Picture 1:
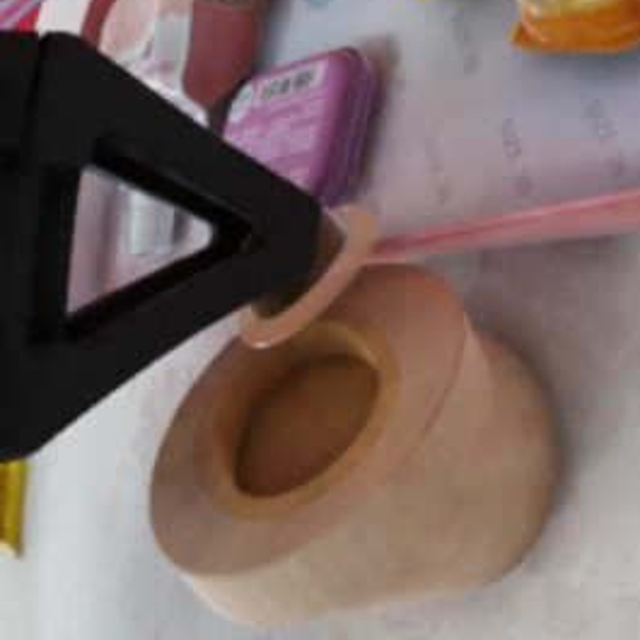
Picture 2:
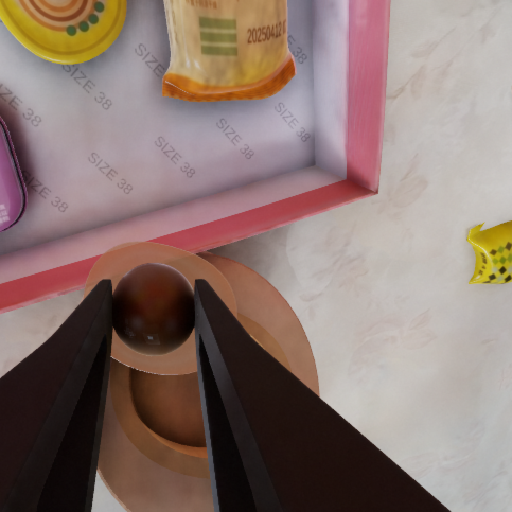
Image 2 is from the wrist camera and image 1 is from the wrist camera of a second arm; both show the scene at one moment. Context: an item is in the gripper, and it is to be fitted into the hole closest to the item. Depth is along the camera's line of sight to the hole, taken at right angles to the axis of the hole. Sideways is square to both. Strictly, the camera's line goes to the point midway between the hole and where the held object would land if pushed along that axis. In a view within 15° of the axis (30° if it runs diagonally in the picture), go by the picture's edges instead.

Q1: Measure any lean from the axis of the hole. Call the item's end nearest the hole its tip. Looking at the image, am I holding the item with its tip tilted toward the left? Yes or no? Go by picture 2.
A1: No
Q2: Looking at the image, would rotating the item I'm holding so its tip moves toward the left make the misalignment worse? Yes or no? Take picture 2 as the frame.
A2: No
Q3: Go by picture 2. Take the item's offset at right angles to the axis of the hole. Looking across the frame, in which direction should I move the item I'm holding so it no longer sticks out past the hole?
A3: To the right.
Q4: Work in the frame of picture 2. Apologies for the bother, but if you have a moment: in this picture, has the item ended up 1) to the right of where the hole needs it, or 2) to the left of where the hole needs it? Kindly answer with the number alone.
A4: 2
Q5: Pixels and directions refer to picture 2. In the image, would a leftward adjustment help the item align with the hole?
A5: No
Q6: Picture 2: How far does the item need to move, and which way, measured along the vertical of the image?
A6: 23.3 mm toward the bottom
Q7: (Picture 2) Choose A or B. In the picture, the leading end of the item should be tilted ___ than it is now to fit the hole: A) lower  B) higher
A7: A
